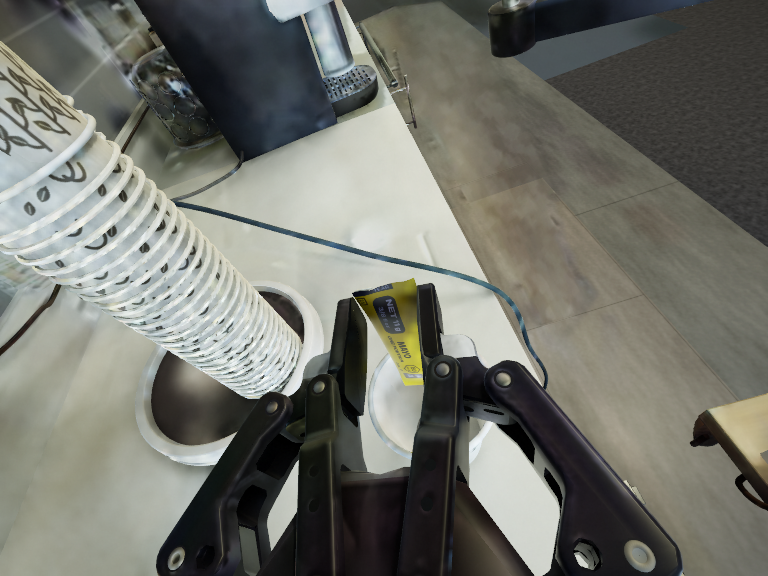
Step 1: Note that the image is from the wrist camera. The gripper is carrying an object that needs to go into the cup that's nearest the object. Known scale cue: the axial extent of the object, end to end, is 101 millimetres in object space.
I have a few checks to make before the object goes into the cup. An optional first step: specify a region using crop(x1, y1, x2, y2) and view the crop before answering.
crop(300, 260, 580, 540)
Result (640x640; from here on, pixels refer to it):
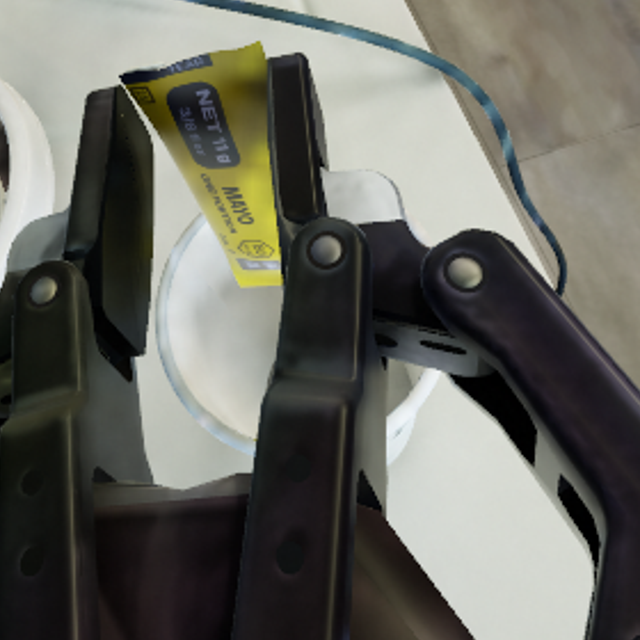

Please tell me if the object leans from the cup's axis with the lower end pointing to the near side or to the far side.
Near side

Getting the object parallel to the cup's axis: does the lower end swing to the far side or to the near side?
Far side

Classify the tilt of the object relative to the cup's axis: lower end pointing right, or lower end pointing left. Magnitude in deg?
1 degree right

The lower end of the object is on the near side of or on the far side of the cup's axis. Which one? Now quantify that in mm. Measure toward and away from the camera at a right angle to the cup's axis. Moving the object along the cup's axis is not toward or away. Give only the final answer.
4.2 mm to the near side

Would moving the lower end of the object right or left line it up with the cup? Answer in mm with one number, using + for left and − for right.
0.7

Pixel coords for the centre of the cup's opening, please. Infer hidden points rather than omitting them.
(296, 299)

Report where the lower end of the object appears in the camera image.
(291, 284)

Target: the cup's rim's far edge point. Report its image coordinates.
(248, 189)

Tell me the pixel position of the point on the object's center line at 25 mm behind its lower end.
(272, 241)

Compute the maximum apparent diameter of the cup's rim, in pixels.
275

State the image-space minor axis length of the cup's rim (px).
266

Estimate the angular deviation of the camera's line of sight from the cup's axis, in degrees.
23

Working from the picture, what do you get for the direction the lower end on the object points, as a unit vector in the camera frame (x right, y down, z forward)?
[0.29, 0.63, 0.72]

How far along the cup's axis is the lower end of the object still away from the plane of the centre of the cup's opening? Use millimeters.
21.0 mm

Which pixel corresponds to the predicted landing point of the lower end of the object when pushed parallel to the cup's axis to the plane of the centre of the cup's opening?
(303, 311)

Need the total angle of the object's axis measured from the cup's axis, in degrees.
3
